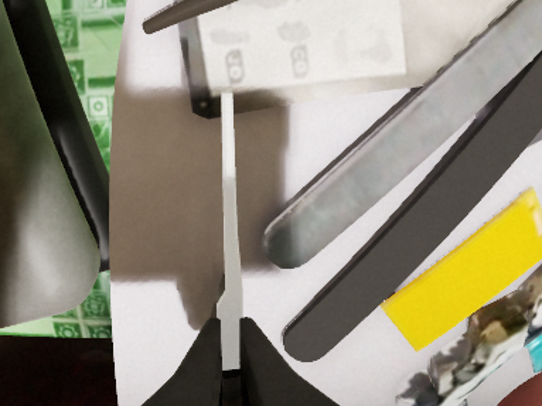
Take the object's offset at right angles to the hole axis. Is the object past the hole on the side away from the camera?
No
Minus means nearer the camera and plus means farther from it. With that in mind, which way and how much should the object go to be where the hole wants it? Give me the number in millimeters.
+1 mm
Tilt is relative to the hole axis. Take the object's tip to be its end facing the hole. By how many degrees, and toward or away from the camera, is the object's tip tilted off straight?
5 degrees, away from the camera.
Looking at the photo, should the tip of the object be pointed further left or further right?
It should be pointed further right.
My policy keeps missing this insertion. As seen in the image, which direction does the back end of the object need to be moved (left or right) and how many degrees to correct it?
Left, 10 degrees
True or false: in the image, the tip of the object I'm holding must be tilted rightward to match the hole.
True
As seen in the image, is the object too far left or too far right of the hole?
Too far right
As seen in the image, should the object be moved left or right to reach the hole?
Left
